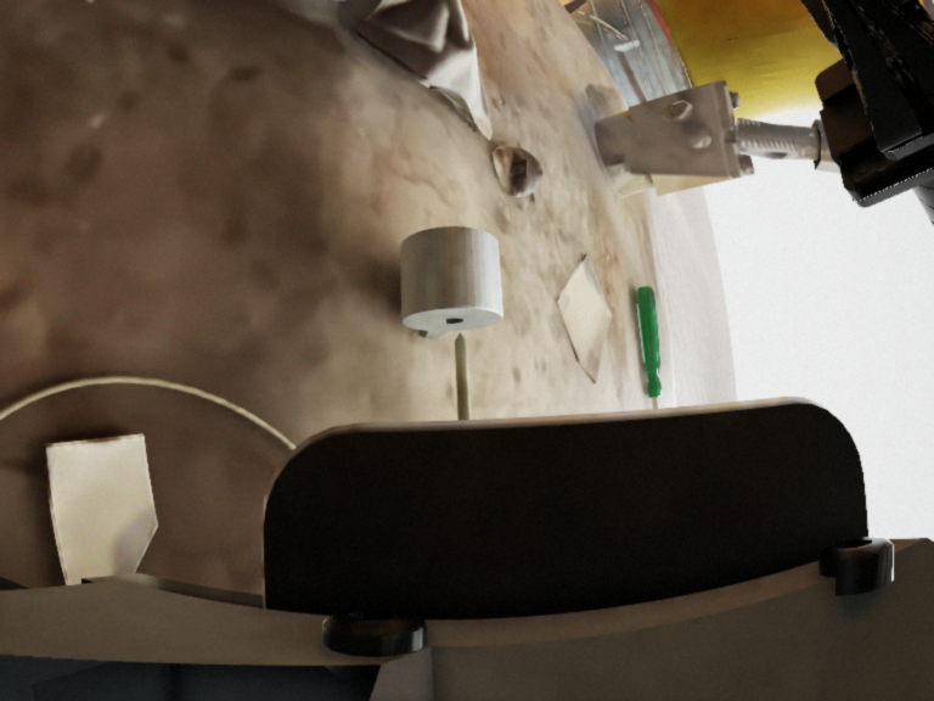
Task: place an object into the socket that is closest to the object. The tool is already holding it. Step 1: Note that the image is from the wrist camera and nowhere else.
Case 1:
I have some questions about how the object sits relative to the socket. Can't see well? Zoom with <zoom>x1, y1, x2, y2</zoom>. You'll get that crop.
<zoom>380, 280, 510, 410</zoom>
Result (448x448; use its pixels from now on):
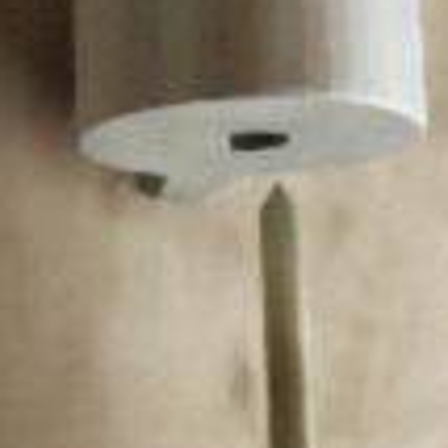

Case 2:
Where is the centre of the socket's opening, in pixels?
(251, 141)

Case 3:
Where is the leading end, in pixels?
(278, 179)

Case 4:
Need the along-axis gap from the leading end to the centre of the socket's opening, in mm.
3.6

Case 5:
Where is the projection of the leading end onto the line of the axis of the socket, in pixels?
(252, 180)

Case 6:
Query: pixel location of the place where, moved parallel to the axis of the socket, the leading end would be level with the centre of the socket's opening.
(276, 140)

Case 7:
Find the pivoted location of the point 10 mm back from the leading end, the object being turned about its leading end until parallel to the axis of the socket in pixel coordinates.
(283, 291)

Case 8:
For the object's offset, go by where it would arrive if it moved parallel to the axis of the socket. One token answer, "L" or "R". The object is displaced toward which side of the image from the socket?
R

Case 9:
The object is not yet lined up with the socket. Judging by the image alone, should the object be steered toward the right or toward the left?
Toward the left
